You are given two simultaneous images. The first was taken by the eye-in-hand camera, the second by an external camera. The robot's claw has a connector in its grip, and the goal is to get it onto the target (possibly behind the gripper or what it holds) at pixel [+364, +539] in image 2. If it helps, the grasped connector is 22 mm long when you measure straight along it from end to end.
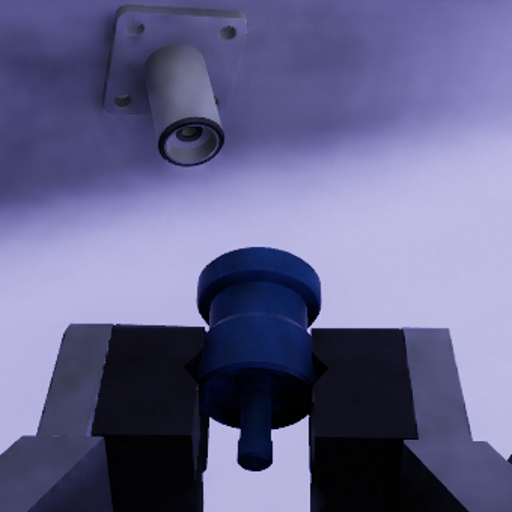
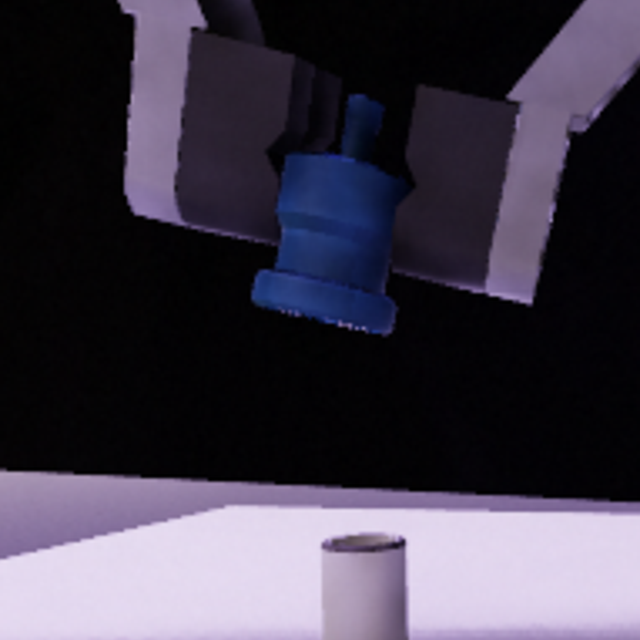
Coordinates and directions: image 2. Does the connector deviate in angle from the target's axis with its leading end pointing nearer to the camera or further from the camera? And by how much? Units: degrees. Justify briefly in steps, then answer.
If it were straight, the connector would be seen about 95° from end-on
It's seen about 91° from end-on
Its tail end leans 95 - 91 = 4° nearer to the camera, so its leading end points further from the camera
So: Further, 4 degrees
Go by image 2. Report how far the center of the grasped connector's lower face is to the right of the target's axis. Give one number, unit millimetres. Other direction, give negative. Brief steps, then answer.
Leading end at (322, 319), target at (364, 539)
Gap along the axis ≈ 21.5 mm
Pushed straight on, it lands at (326, 536)
Its miss has a component of 37.3 px to the left
Scale that way ≈ 10.33 px/mm
Offset = 37.3 / 10.33 = 3.6 mm
So: -3.6
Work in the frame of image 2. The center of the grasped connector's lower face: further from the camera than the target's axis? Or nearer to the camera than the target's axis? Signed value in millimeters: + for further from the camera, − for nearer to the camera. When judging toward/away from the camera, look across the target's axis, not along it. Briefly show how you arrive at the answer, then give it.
Image 2: leading end at (322, 319), target at (364, 539)
Image 1: leading end at (259, 284), target at (192, 144)
Let g be the gap along the axis, d the offset away from image 2's camera, and s the offset to the right in image 2
s ≈ -3.6 mm
In image 2 it looks 21.7 mm out along the axis: 0.99 g + 0.16 d = 21.7
In image 1 it looks 16.9 mm out along the axis: 0.71 g + 0.7 d + 0.07 s = 16.9
Solving: g = 21.5 mm, d = 2.7 mm
So: 2.7
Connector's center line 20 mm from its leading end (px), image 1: (255, 447)
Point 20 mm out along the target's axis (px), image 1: (220, 269)
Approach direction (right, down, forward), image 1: [-0.20, -0.68, 0.70]
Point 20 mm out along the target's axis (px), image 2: (360, 334)
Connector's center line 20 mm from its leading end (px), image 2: (363, 118)
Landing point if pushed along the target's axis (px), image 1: (224, 149)
